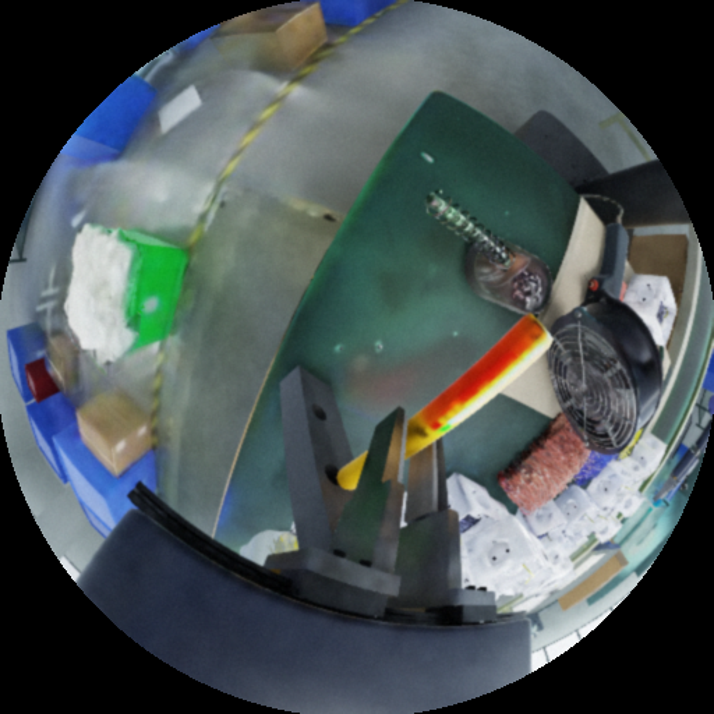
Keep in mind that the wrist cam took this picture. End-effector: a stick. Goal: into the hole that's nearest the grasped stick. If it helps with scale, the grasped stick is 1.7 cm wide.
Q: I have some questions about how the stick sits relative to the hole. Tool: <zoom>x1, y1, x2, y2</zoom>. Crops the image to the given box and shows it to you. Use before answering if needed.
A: <zoom>280, 410, 420, 550</zoom>
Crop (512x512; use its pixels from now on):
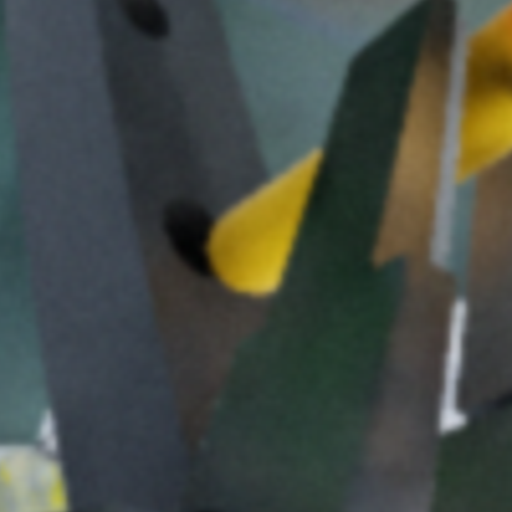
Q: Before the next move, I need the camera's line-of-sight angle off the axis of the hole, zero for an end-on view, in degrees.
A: 57.5
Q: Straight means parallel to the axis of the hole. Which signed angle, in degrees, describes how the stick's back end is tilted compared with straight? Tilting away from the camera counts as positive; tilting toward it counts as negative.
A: -20.4°
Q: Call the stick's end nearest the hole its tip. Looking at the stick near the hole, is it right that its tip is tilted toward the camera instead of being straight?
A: No
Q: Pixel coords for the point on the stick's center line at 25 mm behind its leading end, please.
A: [320, 207]
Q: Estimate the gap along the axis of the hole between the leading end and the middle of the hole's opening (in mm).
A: 6
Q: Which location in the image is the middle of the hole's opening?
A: [196, 236]
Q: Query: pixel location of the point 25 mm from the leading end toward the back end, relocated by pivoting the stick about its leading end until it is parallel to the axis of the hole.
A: [345, 192]
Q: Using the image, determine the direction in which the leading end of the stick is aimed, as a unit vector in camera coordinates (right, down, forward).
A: [-0.56, 0.65, 0.51]
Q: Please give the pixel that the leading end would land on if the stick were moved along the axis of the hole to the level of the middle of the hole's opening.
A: [219, 269]
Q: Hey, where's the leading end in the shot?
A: [242, 255]
